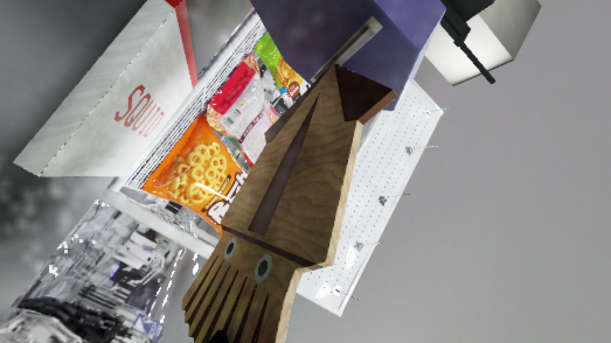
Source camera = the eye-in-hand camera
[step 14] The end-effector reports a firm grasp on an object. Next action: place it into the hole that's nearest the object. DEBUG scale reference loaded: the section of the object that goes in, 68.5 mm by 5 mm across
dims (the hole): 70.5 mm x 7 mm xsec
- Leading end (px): x=336, y=65
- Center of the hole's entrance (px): x=338, y=59
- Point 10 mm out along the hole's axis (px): x=331, y=70
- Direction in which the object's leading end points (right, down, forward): [0.39, -0.89, 0.21]
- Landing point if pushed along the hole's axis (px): x=337, y=63
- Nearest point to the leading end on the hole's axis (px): x=338, y=60
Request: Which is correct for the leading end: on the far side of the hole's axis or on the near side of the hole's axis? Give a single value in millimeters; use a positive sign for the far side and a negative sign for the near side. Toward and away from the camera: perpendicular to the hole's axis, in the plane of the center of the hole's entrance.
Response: 4.8
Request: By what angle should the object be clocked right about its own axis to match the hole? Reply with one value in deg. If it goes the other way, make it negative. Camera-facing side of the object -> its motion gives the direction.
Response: -12
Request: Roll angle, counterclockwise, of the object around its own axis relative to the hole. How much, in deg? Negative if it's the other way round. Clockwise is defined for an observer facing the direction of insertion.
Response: -12
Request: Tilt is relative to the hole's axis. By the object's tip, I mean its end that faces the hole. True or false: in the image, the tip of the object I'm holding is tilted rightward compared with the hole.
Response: False
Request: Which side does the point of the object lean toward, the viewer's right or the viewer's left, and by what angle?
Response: The viewer's left, 8°
